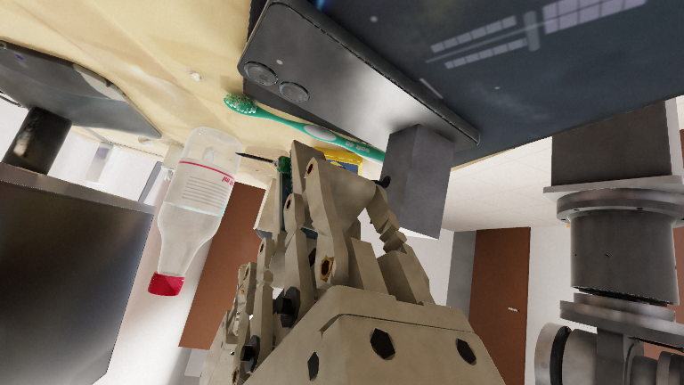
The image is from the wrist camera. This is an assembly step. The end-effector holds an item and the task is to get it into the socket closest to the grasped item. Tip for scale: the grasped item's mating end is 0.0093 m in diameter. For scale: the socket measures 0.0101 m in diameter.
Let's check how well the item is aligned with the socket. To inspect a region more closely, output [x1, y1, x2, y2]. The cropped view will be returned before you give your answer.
[340, 140, 440, 240]
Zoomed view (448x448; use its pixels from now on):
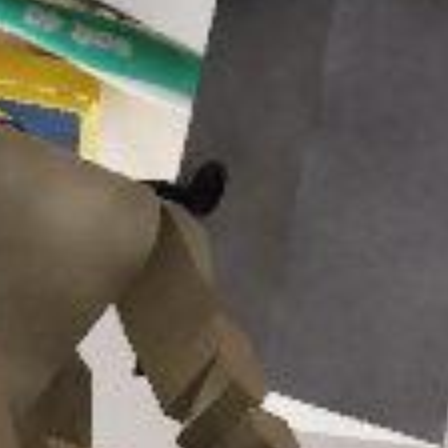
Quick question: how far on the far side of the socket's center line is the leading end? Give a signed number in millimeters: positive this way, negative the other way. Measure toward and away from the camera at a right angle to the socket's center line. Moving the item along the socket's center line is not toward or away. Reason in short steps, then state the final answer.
Leading end at [175, 209], socket at [206, 188]
Gap along the axis ≈ 2.4 mm
Pushed straight in, it lands at [186, 214]
Its miss has a component of 8.8 px away from the camera
Scale that way ≈ 3.36 px/mm
Offset = 8.8 / 3.36 = 2.6 mm
Answer: +2.6
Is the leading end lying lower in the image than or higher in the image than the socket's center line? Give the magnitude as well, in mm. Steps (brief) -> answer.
Leading end at [175, 209], socket at [206, 188]
Gap along the axis ≈ 2.4 mm
Pushed straight in, it lands at [186, 214]
Its miss has a component of 31.0 px down in the image
Scale that way ≈ 5.89 px/mm
Offset = 31.0 / 5.89 = 5.3 mm
Answer: Lower, 5.3 mm
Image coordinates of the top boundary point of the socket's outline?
[217, 160]
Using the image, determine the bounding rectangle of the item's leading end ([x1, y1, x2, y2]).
[155, 183, 195, 236]
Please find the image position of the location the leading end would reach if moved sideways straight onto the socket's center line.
[195, 184]
